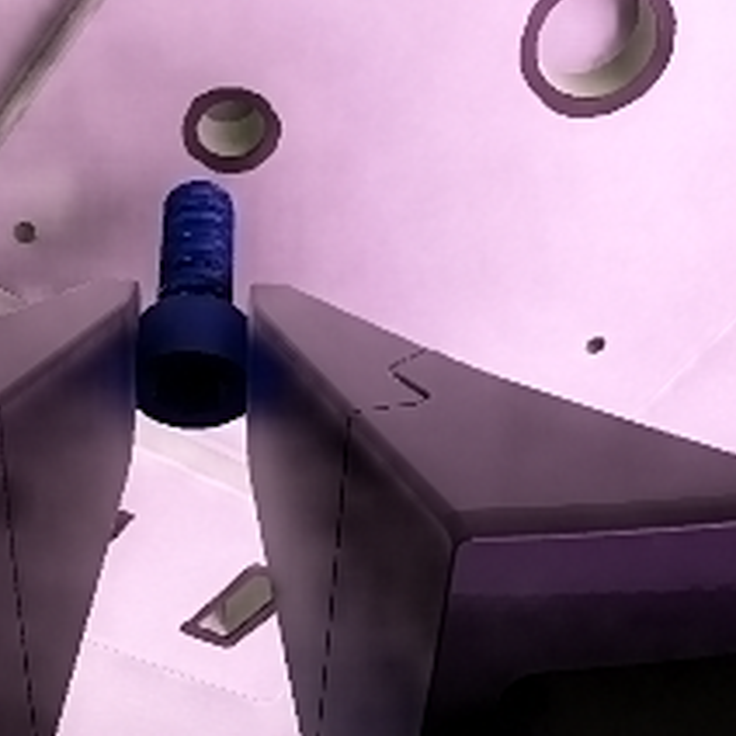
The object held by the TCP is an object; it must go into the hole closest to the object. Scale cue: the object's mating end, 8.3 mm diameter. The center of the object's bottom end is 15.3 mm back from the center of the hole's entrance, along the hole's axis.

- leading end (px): (199, 206)
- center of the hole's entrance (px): (231, 130)
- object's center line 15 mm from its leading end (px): (195, 299)
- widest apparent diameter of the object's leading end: 71 px
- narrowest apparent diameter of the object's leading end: 52 px
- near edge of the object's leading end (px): (196, 179)
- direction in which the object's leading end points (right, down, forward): [0.00, -0.59, 0.81]
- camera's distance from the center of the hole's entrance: 15.2 cm
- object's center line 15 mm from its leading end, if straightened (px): (203, 284)
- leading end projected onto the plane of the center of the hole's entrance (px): (196, 140)
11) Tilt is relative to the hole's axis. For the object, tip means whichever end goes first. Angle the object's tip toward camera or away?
away
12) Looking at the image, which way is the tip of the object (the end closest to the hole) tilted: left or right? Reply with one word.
right
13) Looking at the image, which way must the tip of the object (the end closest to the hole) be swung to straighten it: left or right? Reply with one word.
left
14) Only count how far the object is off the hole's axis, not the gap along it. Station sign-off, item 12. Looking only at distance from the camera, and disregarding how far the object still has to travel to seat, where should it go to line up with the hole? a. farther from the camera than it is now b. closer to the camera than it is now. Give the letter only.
b
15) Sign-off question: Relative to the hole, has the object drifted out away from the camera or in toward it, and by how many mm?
Out away from the camera, 1.1 mm
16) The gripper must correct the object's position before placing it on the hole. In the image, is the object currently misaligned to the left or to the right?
To the left
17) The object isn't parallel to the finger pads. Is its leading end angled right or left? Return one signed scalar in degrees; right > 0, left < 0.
0
